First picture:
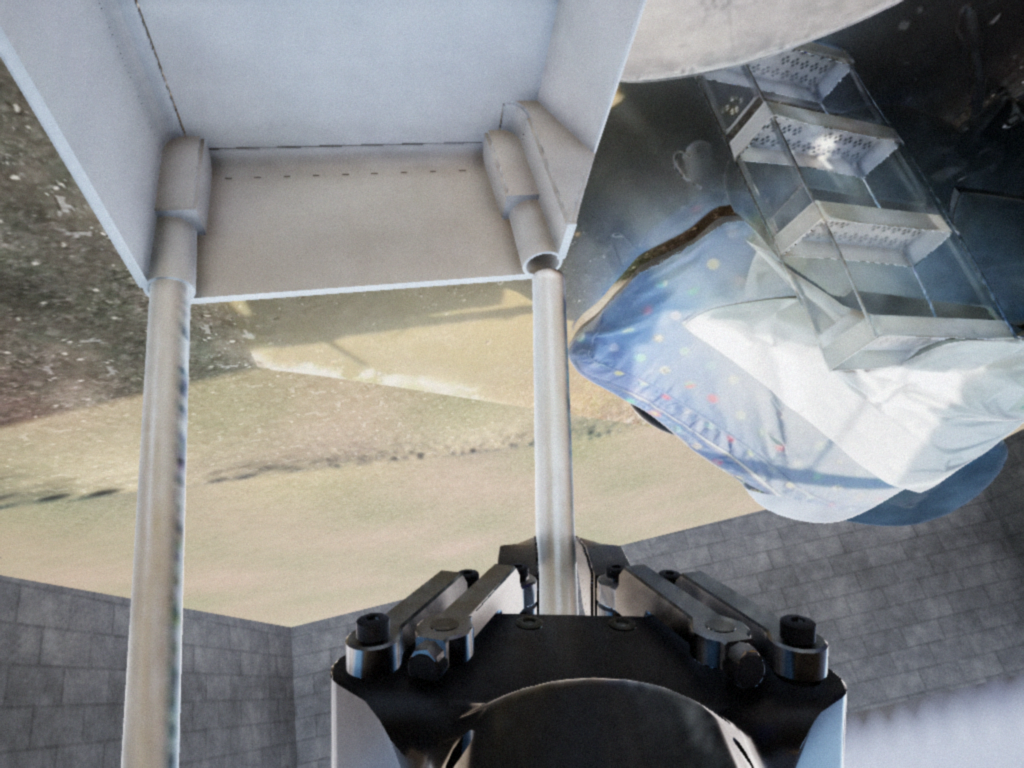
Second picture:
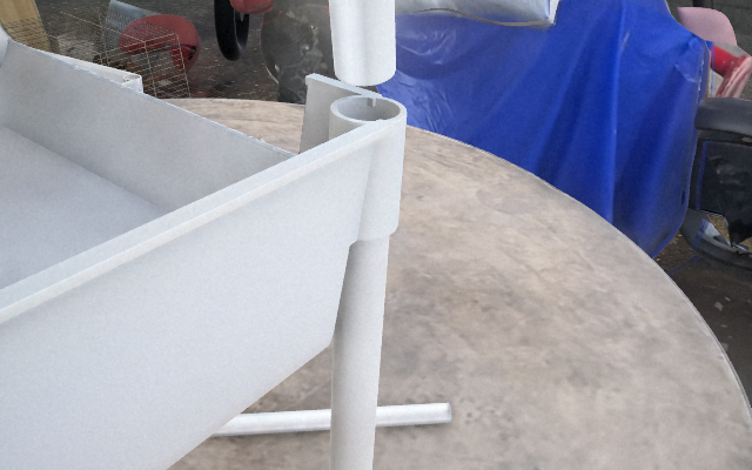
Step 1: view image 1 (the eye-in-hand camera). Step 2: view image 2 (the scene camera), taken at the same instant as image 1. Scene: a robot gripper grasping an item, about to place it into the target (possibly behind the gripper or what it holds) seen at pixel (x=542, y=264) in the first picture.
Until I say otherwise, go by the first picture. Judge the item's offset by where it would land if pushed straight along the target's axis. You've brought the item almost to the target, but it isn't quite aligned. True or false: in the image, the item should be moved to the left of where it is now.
True
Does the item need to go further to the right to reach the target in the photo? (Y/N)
N
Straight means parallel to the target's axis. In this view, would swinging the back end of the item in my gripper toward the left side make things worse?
Yes
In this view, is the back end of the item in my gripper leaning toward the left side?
Yes
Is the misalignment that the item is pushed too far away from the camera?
No
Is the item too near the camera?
Yes
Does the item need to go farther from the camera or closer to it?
Farther from the camera, by 1.6 mm.
